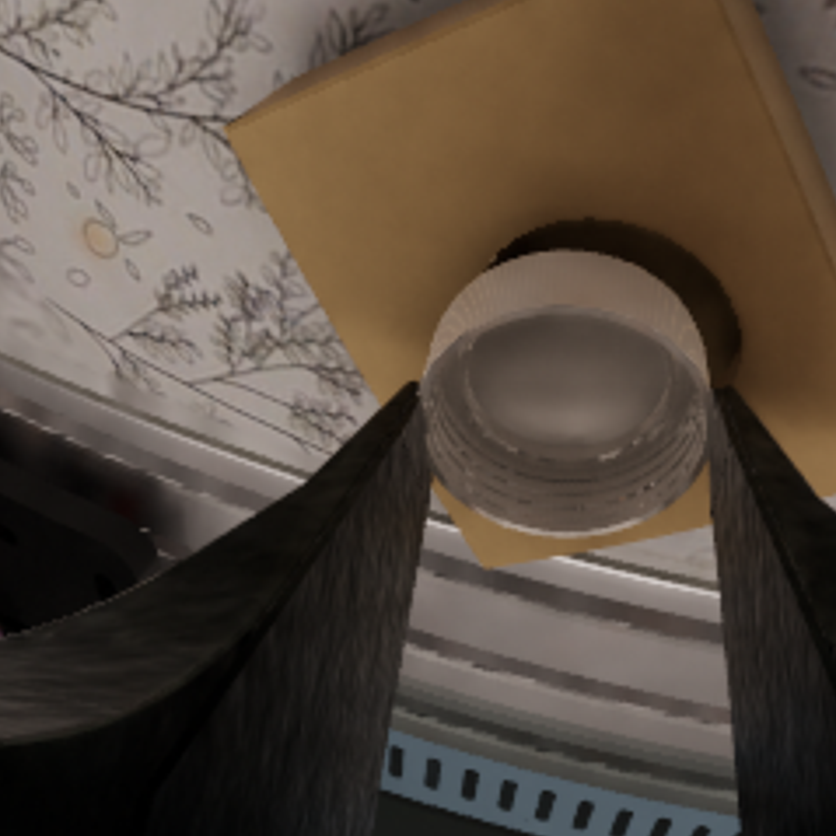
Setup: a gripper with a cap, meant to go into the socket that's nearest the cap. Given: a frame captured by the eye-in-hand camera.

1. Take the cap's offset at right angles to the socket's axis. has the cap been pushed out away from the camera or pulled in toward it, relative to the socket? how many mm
pushed out away from the camera, 2.7 mm

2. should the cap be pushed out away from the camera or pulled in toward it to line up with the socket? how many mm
pulled in toward the camera, 2.7 mm

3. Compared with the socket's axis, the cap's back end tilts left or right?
right

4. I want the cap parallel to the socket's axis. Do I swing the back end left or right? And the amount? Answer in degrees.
left, 11 degrees
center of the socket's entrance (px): (602, 342)
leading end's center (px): (568, 362)
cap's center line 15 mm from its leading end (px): (564, 425)
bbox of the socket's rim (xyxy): [470, 218, 740, 449]
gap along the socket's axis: 4.4 mm
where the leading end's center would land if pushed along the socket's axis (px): (574, 347)
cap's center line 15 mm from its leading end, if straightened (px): (543, 422)
